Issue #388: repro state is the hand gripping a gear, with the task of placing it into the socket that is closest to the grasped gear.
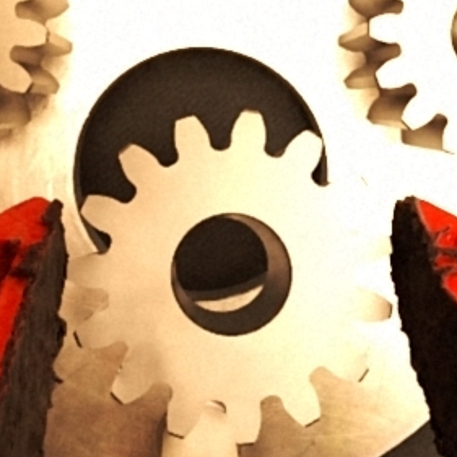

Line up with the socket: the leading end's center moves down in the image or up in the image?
Up
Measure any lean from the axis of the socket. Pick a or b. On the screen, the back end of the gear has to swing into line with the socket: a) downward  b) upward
a
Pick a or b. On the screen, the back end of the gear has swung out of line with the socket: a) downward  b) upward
b
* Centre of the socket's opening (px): (201, 174)
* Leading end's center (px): (221, 263)
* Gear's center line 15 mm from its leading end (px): (226, 269)
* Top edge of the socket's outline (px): (201, 45)
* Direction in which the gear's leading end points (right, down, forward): [-0.04, 0.10, 0.99]
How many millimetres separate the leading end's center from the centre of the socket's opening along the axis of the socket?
Hard to tell when looking along the axis: probably 23 to 39 mm. A side view would help.
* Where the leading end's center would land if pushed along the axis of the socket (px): (215, 232)
